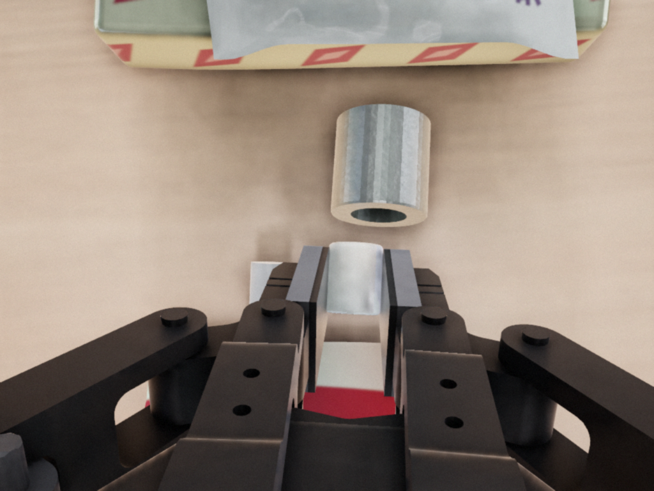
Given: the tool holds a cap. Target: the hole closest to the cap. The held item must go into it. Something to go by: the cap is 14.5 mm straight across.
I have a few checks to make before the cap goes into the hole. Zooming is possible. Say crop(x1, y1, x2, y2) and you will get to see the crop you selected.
crop(290, 160, 470, 340)
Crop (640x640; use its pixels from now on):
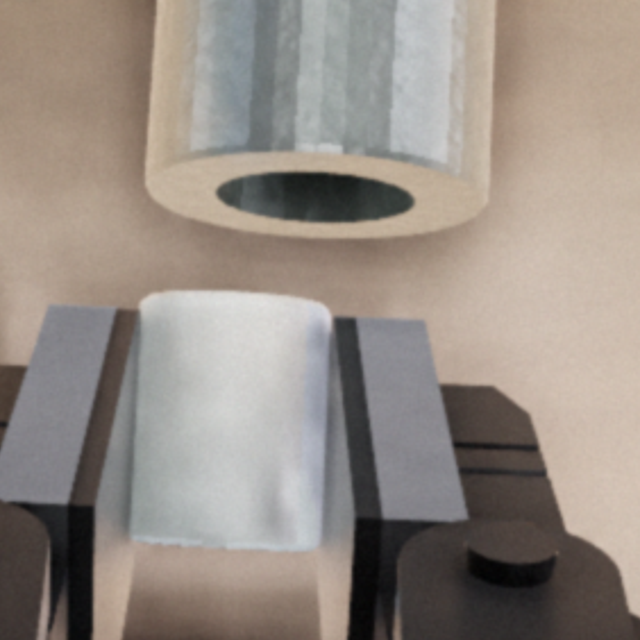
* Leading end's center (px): [235, 299]
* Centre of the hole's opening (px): [315, 198]
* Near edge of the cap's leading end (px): [234, 289]
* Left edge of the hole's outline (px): [215, 192]
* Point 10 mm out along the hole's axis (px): [308, 324]
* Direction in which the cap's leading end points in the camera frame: [0.05, -0.99, 0.09]
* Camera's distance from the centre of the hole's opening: 16.7 cm
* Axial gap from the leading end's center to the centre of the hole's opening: 9 mm
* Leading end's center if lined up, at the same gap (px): [308, 312]
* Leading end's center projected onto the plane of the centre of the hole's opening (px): [242, 184]

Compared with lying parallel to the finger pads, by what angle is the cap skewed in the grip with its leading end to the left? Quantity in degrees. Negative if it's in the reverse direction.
-0.4

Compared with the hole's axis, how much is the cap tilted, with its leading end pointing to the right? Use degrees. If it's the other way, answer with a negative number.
-0.5

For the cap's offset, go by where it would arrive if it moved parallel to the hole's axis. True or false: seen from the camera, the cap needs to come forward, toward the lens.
False

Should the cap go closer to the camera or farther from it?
Farther

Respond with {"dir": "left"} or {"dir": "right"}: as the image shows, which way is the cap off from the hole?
{"dir": "left"}

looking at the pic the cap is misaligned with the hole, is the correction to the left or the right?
to the right

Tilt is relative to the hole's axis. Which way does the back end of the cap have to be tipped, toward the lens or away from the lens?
Toward the lens

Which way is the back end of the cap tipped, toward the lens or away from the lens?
Away from the lens
